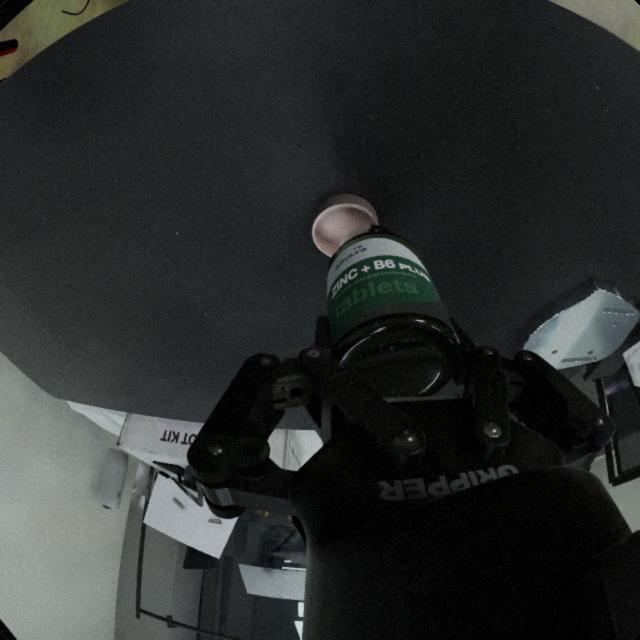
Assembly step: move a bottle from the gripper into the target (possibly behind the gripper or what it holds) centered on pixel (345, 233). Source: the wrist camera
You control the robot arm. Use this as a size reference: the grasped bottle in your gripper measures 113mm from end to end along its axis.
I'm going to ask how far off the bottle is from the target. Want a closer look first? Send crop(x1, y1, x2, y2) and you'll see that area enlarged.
crop(110, 170, 460, 520)
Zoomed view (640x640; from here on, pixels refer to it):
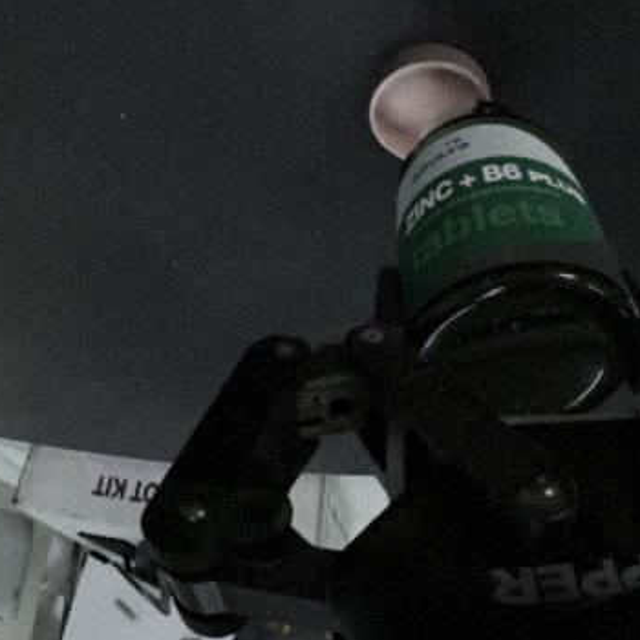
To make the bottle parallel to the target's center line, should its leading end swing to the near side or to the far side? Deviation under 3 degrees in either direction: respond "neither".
near side
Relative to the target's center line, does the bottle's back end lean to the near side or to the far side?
near side
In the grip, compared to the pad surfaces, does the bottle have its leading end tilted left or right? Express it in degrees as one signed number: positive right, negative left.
0
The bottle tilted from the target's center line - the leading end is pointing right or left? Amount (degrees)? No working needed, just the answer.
left, 2 degrees
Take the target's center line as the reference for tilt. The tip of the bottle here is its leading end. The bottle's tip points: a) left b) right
a
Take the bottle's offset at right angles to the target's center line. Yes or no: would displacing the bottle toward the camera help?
Yes
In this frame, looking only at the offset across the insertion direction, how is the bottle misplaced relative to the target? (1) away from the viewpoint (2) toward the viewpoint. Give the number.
1
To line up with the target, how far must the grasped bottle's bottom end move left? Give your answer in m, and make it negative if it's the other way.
0.0168
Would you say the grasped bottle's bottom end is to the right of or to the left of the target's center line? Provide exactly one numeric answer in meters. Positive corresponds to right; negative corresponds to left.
0.0168
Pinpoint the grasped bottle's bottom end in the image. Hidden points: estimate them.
[475, 153]
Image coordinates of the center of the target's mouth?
[431, 116]
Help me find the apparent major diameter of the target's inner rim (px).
113 px
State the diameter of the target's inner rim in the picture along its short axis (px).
93 px
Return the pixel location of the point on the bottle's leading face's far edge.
[479, 202]
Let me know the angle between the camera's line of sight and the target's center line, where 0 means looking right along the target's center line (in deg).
34 degrees
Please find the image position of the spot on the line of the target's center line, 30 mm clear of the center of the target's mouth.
[433, 159]
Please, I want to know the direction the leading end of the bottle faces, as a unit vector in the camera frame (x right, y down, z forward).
[0.02, -0.65, 0.76]
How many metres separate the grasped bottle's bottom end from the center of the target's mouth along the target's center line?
0.0214 m
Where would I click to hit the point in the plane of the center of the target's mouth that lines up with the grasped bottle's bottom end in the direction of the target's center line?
[471, 123]
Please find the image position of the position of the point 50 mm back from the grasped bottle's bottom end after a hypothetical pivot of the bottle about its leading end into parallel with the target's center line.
[487, 243]
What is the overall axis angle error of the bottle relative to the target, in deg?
9 degrees
